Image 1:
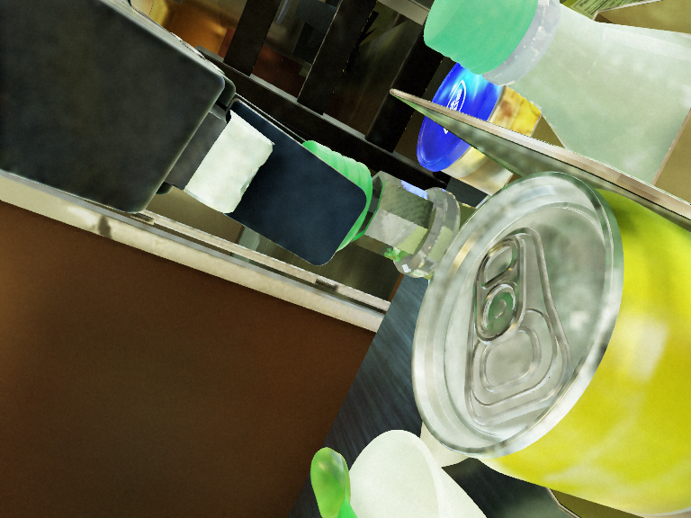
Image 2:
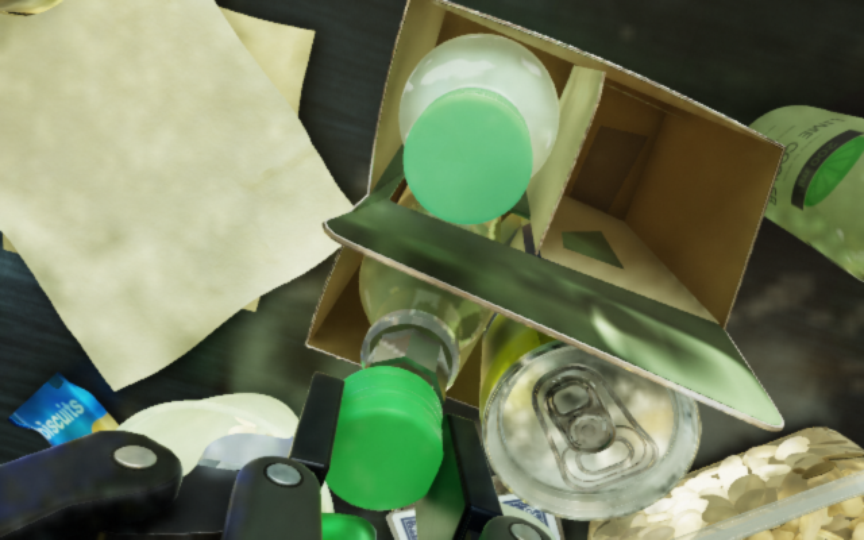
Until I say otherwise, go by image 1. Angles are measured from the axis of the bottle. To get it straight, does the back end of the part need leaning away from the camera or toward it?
Away from the camera
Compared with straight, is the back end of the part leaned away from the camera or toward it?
Toward the camera
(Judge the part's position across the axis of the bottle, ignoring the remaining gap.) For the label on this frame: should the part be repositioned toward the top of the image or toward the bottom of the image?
Top
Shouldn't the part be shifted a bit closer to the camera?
Yes
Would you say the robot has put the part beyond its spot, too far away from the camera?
Yes
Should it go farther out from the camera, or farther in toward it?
Farther in toward the camera, 2.4 mm.
